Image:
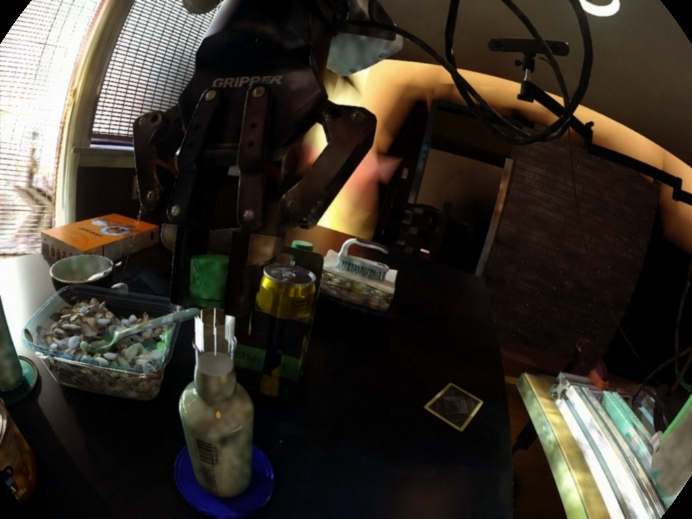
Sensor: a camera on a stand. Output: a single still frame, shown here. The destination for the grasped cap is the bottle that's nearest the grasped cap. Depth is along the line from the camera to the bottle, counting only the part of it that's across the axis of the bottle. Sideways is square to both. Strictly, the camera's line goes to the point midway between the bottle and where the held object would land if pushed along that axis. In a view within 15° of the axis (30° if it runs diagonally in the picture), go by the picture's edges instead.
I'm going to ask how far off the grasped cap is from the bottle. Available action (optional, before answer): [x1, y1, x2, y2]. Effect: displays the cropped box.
[160, 200, 290, 330]
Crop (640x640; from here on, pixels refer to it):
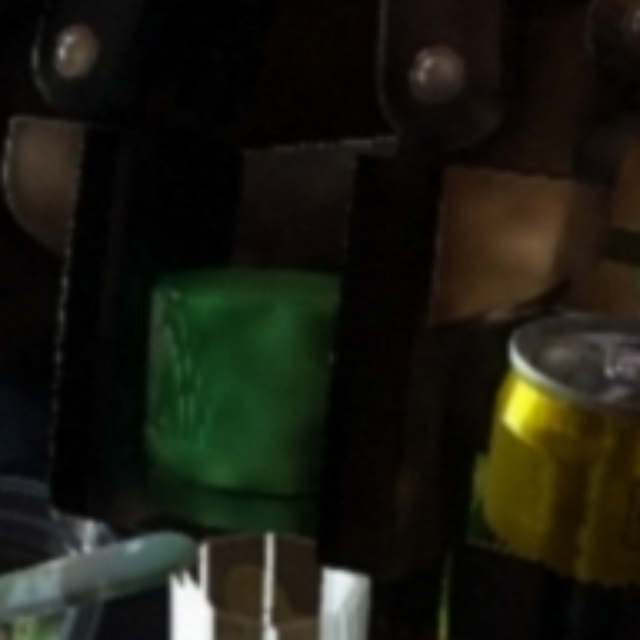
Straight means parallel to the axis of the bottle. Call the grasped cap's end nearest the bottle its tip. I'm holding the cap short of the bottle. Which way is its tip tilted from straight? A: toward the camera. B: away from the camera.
A
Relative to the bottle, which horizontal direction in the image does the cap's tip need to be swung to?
Left
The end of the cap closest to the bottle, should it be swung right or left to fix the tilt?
It should be swung left.
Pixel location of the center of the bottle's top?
(271, 577)
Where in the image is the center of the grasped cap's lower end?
(270, 495)
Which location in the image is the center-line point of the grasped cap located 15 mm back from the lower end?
(275, 346)
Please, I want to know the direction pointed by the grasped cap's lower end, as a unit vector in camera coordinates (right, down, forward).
[-0.12, 0.99, 0.11]
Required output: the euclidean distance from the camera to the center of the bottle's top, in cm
14.6 cm
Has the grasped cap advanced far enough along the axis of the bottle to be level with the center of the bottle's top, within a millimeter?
no
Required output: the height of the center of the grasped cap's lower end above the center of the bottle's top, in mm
9
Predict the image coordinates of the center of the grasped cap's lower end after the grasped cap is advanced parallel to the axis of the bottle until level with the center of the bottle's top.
(267, 574)
